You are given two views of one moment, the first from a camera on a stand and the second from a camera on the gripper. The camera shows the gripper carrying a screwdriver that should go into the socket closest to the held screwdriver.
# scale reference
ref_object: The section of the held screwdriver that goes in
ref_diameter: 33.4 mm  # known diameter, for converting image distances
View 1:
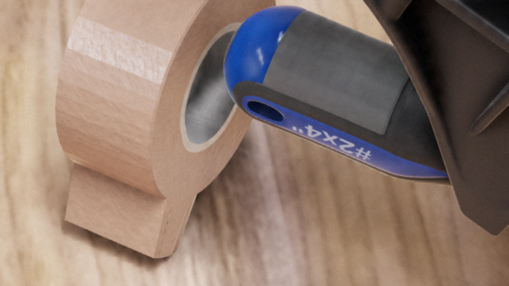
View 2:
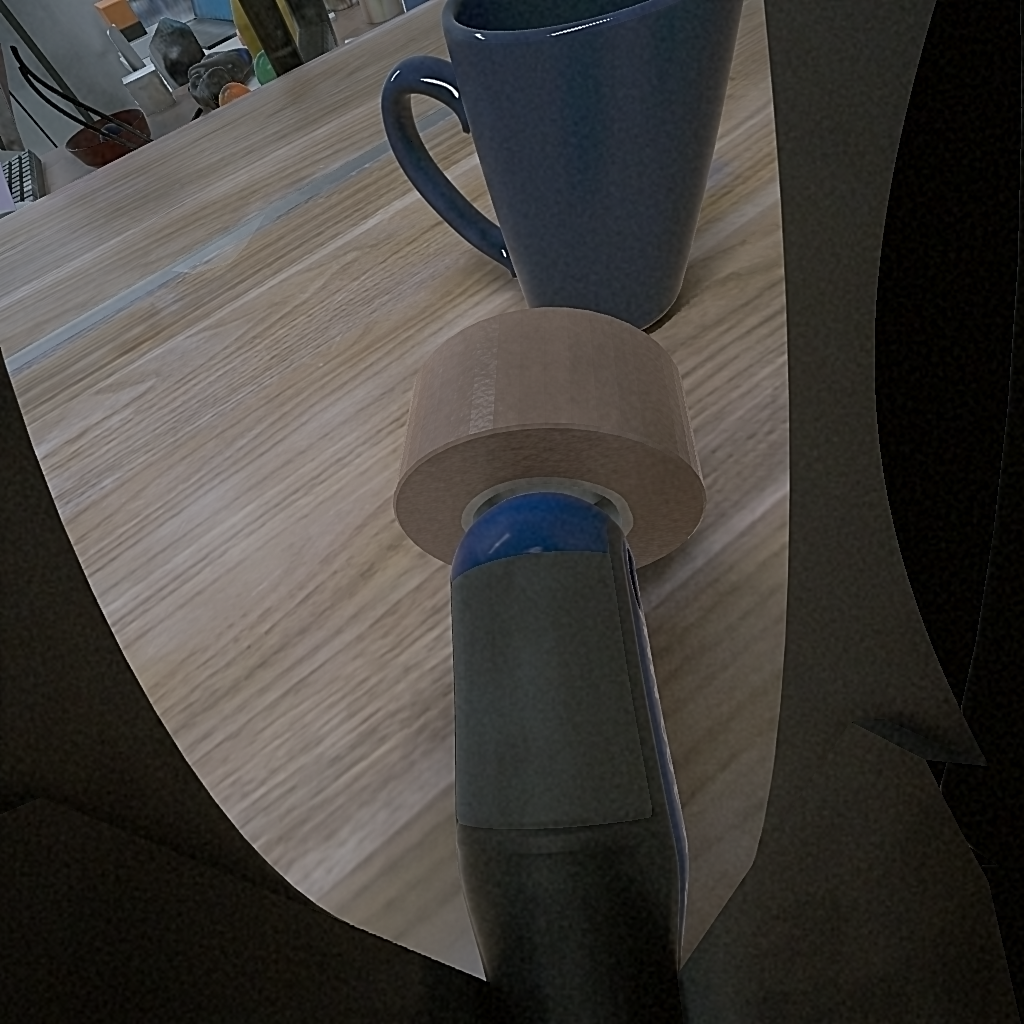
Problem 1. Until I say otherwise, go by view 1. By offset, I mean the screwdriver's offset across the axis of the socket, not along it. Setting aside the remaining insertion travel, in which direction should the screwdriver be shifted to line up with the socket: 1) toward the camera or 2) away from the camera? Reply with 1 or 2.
2
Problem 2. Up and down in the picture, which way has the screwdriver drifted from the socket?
Up
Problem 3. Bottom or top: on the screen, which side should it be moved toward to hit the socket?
bottom
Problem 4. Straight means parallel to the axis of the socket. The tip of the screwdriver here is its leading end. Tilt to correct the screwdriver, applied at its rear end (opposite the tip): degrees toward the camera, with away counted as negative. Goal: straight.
8°
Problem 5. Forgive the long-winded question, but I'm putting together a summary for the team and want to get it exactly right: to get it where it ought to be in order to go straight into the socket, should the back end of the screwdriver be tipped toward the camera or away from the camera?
Toward
